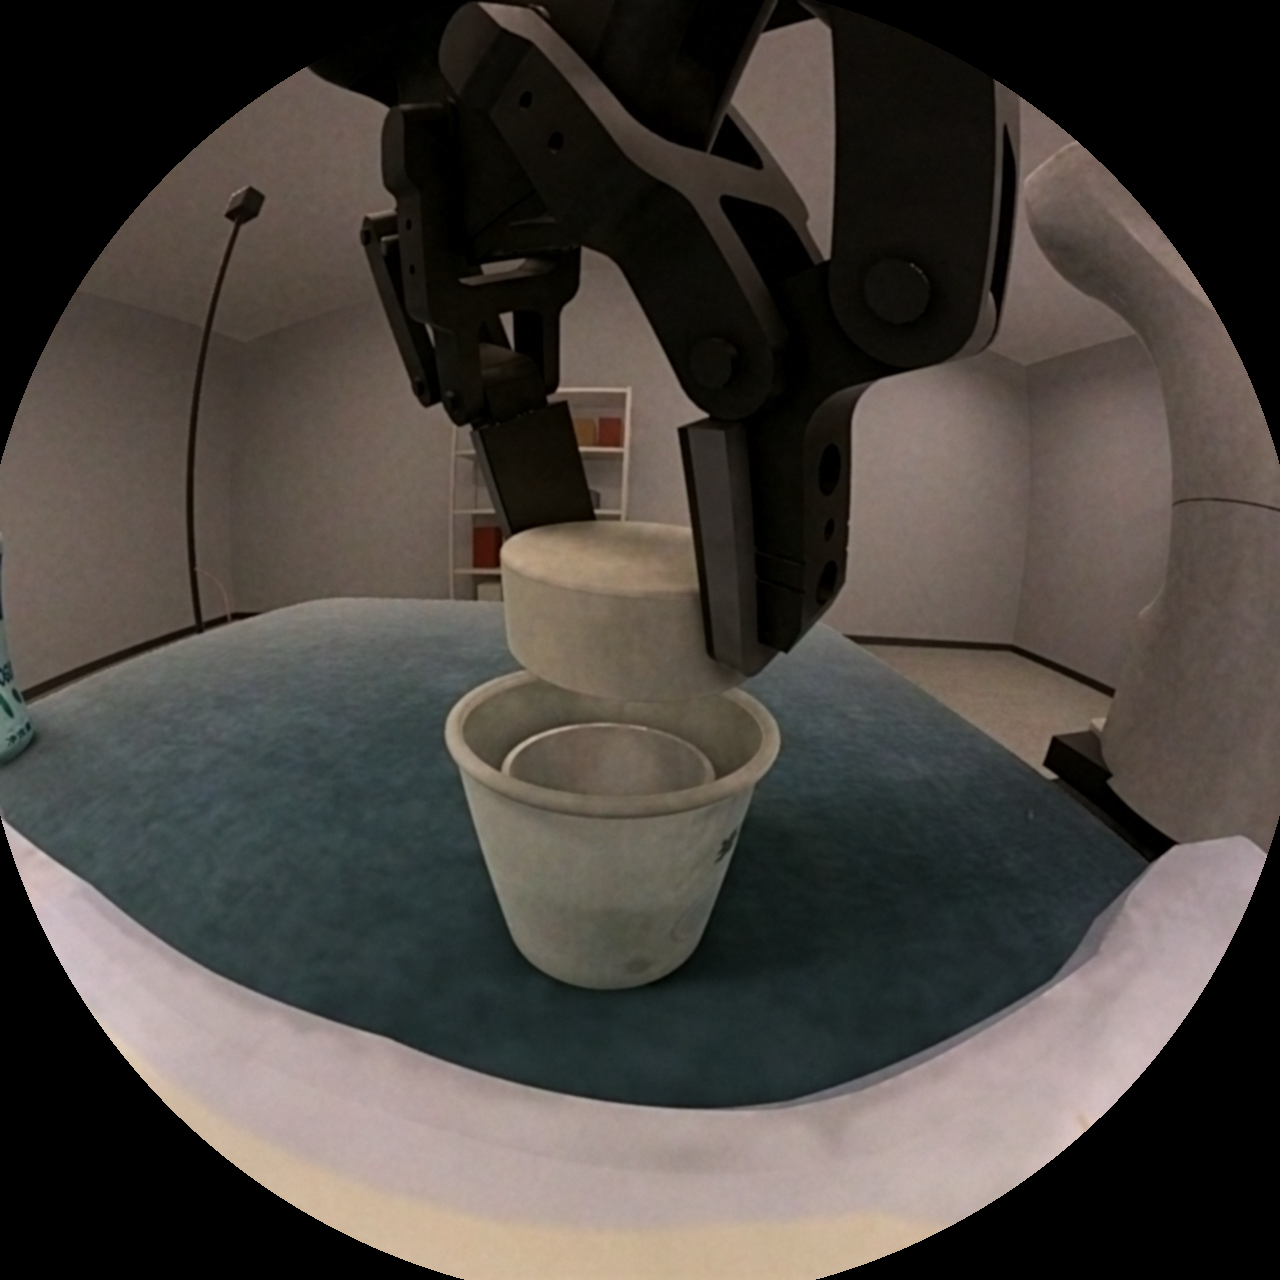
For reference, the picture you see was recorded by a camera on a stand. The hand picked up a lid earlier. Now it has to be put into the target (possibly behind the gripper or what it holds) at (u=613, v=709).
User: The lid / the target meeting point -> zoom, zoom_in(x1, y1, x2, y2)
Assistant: zoom_in(350, 430, 1000, 1080)
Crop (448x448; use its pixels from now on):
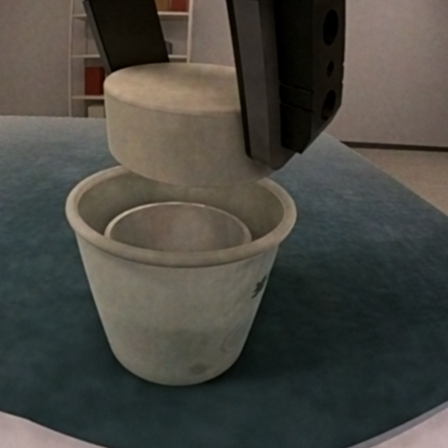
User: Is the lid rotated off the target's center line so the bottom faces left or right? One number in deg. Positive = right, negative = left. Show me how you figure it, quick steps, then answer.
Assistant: Bottom at [197, 141]
10 mm back along its center line: [199, 109]
If it were straight, that would be at [198, 108]
The difference has a component of 0.8 px right
At about 3.41 px/mm, that's 0.8 / 3.41 = 0.2 mm
Its rear end leans asin(0.2 / 10) = 1° that way, so its bottom points left
Answer: -1
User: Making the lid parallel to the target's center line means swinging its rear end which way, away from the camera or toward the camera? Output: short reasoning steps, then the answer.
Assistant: Bottom at [197, 141]
10 mm back along its center line: [199, 109]
If it were straight, that would be at [198, 108]
The difference has a component of 0.8 px toward the camera
At about 0.47 px/mm, that's 0.8 / 0.47 = 1.7 mm
Its rear end leans asin(1.7 / 10) = 10° that way, so its bottom points away from the camera
Answer: Away
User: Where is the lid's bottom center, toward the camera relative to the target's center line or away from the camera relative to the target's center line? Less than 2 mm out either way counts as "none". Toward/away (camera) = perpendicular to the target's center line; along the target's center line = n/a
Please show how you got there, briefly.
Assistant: Bottom at [197, 141], target at [181, 192]
Gap along the axis ≈ 17.6 mm
Pushed straight in, it lands at [195, 194]
Its miss has a component of 1.3 px toward the camera
Scale that way ≈ 1.23 px/mm
Offset = 1.3 / 1.23 = 1.1 mm
Answer: none
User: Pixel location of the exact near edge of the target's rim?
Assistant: [176, 251]
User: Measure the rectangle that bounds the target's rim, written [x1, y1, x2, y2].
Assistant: [75, 161, 285, 251]
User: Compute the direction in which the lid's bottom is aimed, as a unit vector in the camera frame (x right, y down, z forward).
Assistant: [-0.07, 0.91, 0.41]
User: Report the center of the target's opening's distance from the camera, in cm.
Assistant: 10.2 cm
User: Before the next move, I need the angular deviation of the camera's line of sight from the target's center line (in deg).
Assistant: 67
